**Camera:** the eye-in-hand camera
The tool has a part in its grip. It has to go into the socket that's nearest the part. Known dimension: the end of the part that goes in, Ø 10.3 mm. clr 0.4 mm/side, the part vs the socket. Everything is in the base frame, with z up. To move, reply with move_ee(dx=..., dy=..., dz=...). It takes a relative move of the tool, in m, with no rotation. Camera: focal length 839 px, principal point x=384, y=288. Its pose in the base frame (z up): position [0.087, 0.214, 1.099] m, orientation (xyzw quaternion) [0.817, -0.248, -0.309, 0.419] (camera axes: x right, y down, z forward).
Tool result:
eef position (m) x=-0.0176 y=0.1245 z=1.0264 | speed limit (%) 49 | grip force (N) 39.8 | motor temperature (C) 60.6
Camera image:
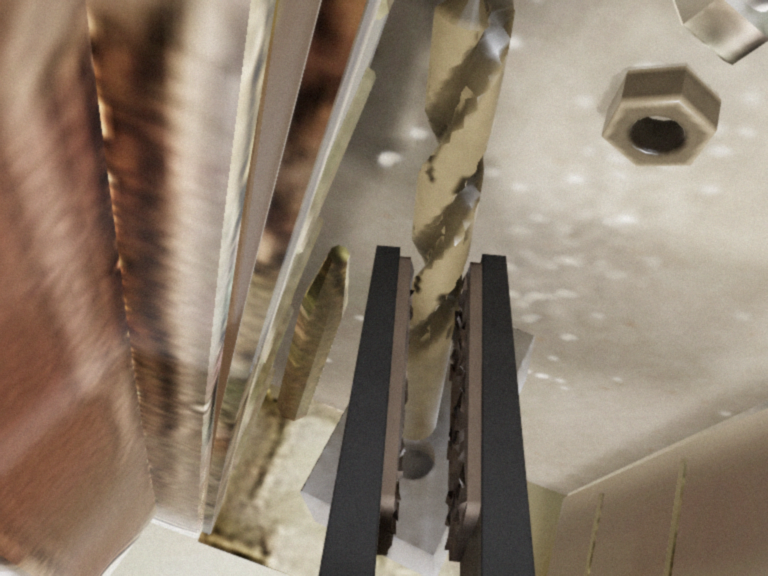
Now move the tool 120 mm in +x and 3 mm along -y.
move_ee(dx=0.1200, dy=-0.0030, dz=0.0000)

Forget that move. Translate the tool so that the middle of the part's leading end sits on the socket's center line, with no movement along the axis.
move_ee(dx=0.0010, dy=-0.0008, dz=0.0068)
